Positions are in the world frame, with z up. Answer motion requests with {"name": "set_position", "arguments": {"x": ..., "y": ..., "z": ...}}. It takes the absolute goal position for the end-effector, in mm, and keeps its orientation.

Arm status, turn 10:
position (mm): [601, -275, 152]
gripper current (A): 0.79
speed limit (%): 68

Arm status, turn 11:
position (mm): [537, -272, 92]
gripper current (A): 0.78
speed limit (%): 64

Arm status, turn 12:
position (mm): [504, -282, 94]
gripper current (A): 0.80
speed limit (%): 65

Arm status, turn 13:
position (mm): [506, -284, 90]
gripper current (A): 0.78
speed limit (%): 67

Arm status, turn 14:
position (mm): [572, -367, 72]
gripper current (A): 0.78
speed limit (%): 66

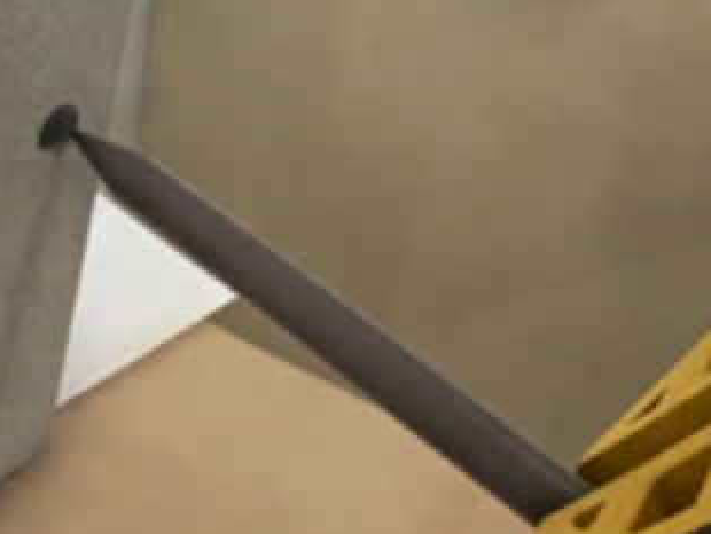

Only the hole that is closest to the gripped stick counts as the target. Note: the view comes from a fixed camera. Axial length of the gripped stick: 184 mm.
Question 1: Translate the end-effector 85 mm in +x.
{"name": "set_position", "arguments": {"x": 657, "y": -367, "z": 72}}
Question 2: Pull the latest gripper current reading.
0.78 A
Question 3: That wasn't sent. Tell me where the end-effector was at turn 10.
[601, -275, 152]
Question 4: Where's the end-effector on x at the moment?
572
